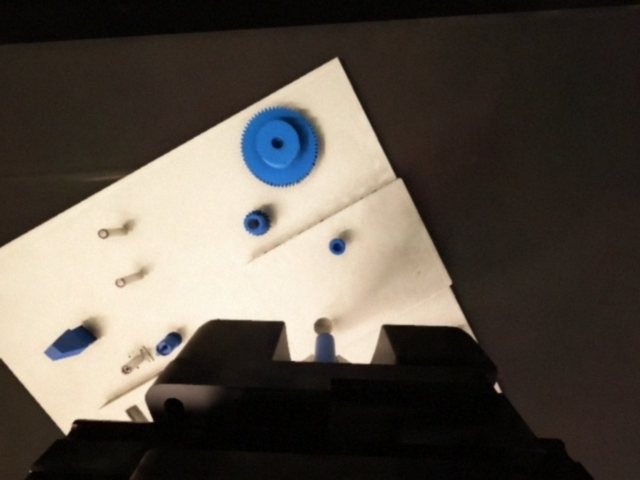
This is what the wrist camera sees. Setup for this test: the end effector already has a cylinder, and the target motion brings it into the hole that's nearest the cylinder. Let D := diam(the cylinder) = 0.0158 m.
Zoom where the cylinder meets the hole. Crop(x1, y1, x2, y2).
crop(280, 290, 380, 390)
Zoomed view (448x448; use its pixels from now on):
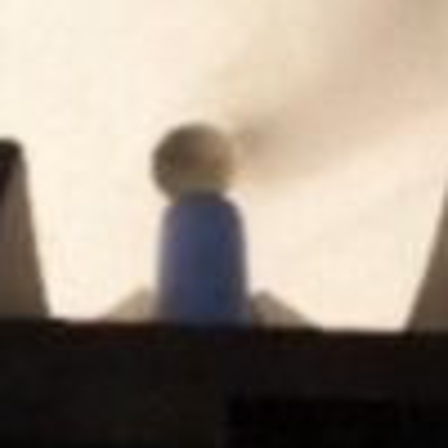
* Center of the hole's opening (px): (195, 164)
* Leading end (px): (201, 230)
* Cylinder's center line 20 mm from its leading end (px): (201, 302)
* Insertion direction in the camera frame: [-0.06, -0.11, 0.99]
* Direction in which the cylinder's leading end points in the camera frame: [0.02, -0.11, 0.99]
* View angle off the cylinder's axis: 32°
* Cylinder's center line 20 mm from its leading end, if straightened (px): (211, 302)
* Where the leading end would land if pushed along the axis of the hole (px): (196, 188)
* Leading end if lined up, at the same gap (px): (201, 204)

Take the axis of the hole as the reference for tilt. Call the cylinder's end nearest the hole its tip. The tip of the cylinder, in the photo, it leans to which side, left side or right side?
right

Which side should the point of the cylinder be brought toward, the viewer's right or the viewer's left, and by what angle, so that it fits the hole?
The viewer's left, 4°

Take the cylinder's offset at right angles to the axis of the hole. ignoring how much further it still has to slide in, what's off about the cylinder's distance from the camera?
it's too far
